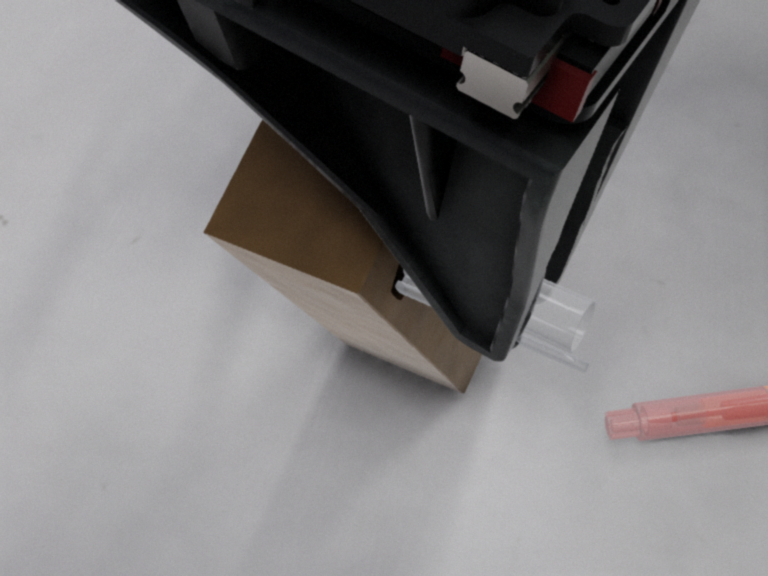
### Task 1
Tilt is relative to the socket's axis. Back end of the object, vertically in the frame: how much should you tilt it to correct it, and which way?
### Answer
3.6°, up

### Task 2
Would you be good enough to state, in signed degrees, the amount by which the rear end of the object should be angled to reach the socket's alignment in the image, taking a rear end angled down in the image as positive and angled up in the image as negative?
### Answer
-3.6°

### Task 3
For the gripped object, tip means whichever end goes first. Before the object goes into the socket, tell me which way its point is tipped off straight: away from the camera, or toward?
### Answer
Toward

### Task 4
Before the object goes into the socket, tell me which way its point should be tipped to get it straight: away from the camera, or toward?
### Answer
Away

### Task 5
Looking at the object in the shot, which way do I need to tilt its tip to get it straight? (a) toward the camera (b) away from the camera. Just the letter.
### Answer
b

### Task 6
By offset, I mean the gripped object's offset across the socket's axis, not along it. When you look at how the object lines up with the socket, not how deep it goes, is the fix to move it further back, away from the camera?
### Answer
Yes

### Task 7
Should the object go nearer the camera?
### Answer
No
